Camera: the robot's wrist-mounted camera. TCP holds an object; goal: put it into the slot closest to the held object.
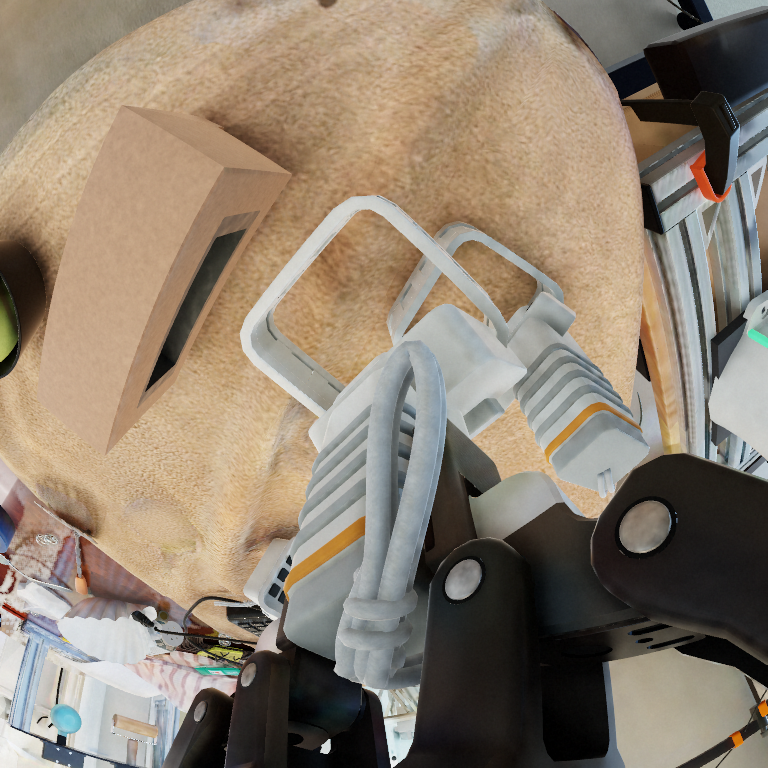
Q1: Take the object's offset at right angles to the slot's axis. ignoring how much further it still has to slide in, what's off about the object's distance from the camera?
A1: it's too close
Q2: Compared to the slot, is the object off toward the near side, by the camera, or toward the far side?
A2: Toward the near side, 20.4 mm.
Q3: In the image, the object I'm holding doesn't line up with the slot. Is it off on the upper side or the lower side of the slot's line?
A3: upper
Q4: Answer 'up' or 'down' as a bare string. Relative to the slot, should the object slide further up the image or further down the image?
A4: down
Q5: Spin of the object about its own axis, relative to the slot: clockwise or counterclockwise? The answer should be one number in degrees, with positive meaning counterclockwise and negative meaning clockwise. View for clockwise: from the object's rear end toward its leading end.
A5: +1
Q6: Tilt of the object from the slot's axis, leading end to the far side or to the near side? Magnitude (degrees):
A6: 1° to the near side
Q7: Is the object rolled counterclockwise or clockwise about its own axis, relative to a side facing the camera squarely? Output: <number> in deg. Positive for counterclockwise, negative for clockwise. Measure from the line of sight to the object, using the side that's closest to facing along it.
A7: +18
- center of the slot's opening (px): [190, 312]
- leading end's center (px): [296, 258]
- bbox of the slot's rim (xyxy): [144, 228, 247, 392]
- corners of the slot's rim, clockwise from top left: [216, 237], [247, 228], [175, 364], [144, 392]
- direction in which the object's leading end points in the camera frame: [-0.73, -0.62, -0.27]
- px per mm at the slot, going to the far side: 0.6
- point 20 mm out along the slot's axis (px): [227, 338]
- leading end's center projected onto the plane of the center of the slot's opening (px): [239, 219]
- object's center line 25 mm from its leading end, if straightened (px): [351, 298]
